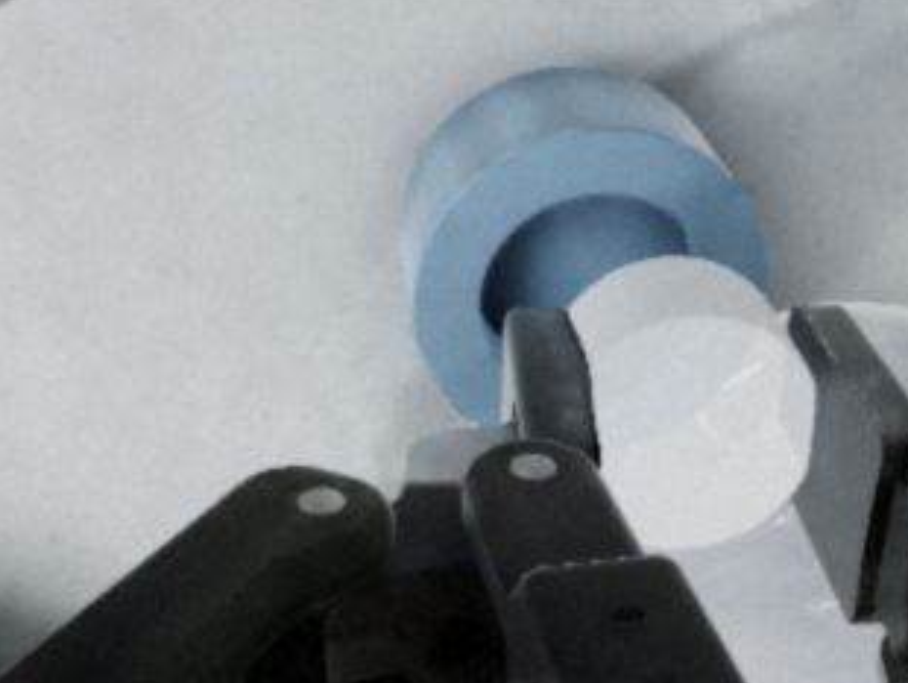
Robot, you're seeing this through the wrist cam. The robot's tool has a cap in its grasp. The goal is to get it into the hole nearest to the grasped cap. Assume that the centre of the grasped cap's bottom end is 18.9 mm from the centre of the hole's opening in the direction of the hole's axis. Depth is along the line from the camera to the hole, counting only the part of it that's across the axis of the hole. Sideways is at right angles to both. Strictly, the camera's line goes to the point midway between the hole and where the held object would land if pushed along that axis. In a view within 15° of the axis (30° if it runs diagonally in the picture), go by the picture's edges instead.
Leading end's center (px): (666, 370)
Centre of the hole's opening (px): (594, 300)
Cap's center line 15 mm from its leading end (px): (688, 427)
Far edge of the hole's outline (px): (634, 389)
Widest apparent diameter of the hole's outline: 232 px
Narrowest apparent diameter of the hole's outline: 202 px
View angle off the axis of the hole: 29°
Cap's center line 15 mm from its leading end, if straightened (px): (696, 435)
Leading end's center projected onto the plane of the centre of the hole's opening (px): (634, 301)

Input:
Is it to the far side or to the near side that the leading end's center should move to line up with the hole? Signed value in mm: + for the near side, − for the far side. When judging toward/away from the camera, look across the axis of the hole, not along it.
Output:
2.6

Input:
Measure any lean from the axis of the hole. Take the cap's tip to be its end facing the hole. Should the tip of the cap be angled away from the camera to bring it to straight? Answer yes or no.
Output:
no

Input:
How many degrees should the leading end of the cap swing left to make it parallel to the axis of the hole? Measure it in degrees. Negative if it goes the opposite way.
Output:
2
